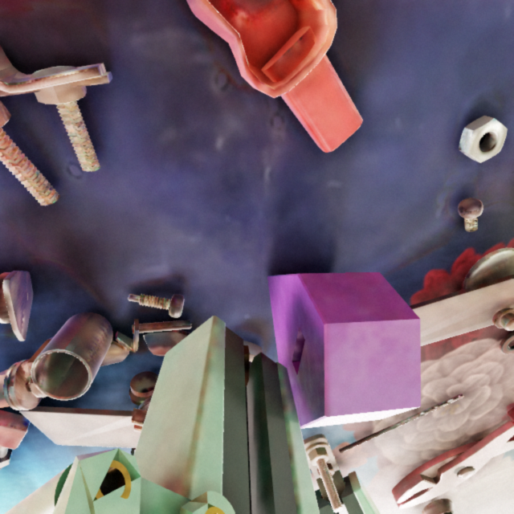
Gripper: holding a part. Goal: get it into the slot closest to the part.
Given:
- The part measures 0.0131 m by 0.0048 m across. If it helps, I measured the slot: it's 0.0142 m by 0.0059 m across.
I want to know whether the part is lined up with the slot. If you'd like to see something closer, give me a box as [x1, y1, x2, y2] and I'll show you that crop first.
[220, 300, 340, 420]
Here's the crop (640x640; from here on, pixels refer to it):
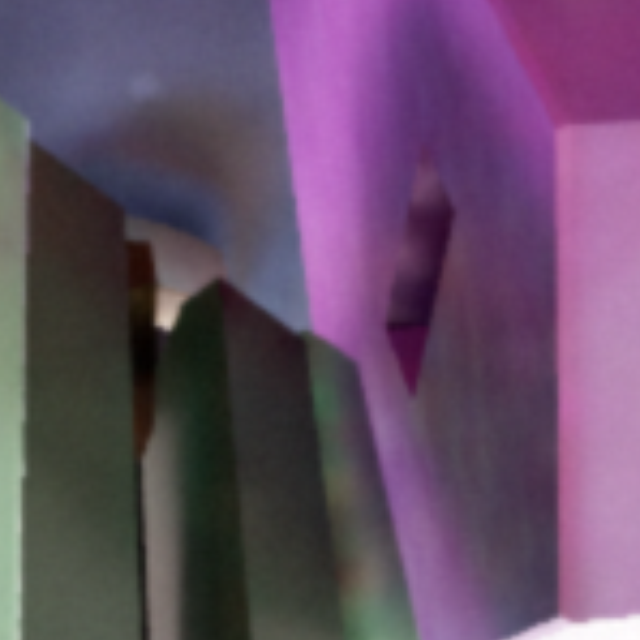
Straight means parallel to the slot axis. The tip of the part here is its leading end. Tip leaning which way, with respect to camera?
Toward the camera.
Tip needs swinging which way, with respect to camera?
Away from the camera.
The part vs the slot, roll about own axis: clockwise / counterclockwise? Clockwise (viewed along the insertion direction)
Counterclockwise
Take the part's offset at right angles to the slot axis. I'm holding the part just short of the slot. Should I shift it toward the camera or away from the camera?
I should shift it toward the camera.
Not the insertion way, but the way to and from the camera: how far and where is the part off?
8.3 mm too far from the camera
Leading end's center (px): (151, 351)
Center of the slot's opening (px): (417, 272)
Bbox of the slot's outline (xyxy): [384, 139, 455, 402]
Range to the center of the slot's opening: 12.0 cm
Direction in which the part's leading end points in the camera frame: [0.99, -0.03, 0.13]
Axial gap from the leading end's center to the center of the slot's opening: 13.8 mm
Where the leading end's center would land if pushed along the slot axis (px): (378, 335)
